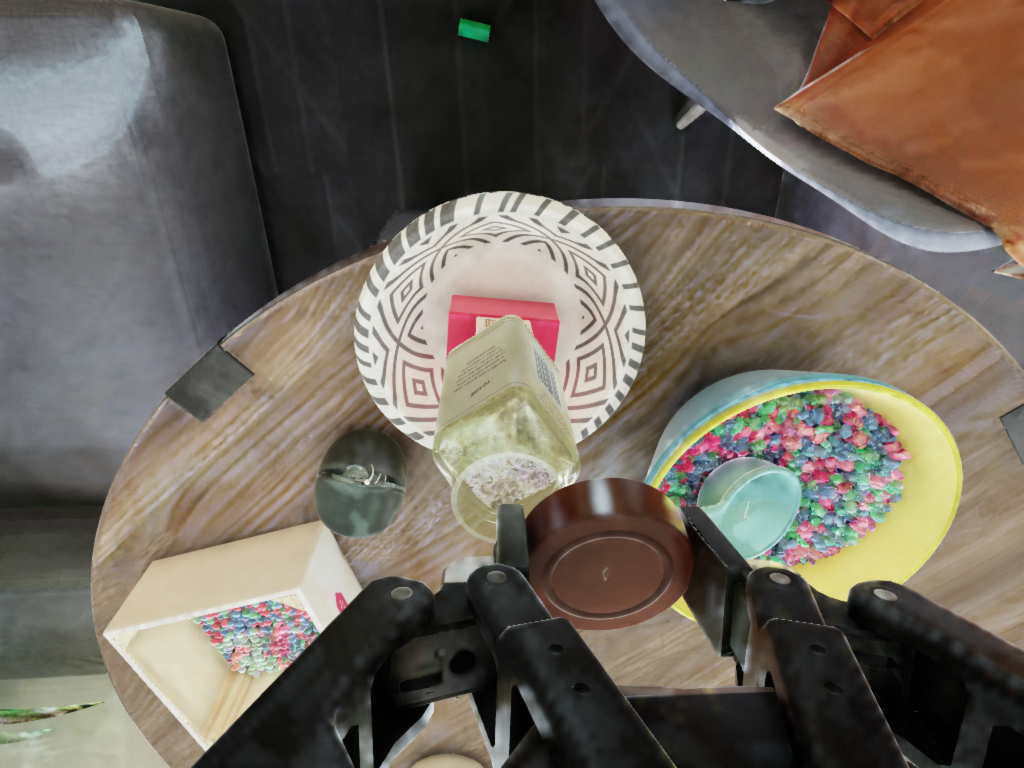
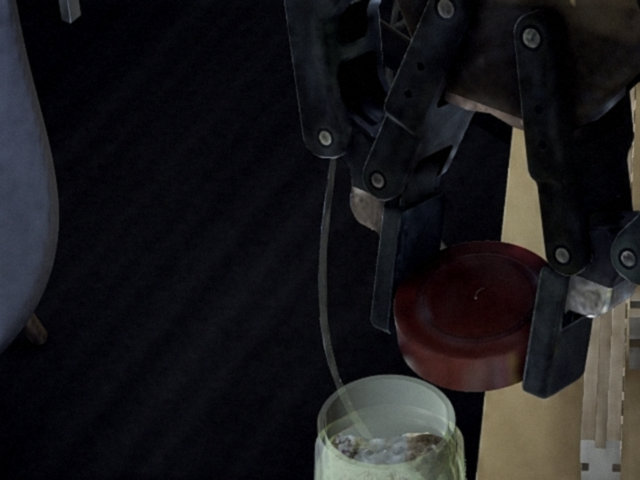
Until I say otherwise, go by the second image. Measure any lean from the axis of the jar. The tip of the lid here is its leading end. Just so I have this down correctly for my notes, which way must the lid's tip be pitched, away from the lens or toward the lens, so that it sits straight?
Toward
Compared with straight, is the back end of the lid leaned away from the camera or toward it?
Toward the camera
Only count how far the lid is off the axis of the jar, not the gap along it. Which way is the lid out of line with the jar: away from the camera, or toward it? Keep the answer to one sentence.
It is out of line toward the camera.
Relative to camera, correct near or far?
Far
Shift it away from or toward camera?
Away
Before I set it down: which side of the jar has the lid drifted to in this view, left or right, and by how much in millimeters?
Right, 27 millimeters
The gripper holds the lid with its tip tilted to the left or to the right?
The tip is tilted to the right.
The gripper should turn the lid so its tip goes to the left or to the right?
So the tip goes to the left.
